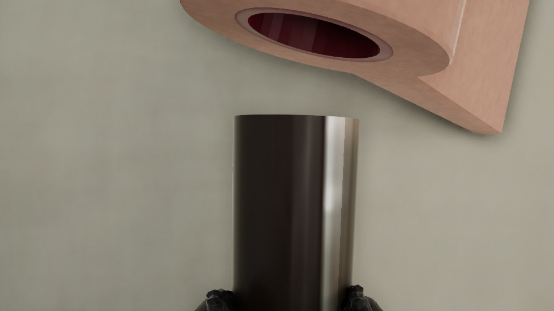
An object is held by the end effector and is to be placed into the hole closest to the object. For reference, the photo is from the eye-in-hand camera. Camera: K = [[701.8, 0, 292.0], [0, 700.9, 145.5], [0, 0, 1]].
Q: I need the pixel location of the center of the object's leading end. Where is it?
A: (296, 118)
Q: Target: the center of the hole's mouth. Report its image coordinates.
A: (313, 37)
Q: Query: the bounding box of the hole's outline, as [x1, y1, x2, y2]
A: [247, 12, 379, 58]
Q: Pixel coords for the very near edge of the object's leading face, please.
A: (298, 114)
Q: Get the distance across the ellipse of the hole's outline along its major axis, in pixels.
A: 136
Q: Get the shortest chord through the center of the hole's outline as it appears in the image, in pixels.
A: 34
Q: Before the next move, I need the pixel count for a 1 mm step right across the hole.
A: 7.2
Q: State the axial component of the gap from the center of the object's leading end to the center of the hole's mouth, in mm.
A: 12
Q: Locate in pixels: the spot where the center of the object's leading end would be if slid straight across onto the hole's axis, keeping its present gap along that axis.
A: (294, 117)
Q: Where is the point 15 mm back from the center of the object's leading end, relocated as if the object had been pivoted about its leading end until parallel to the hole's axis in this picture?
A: (271, 224)
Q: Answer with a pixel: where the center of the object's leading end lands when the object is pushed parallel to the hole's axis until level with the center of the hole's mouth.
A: (315, 38)
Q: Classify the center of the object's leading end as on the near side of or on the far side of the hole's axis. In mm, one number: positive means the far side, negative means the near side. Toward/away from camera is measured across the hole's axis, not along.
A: 0
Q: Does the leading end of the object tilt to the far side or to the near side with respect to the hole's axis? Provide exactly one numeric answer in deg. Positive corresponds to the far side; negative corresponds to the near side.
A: -4
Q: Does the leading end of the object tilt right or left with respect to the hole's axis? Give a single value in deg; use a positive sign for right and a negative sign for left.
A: -12
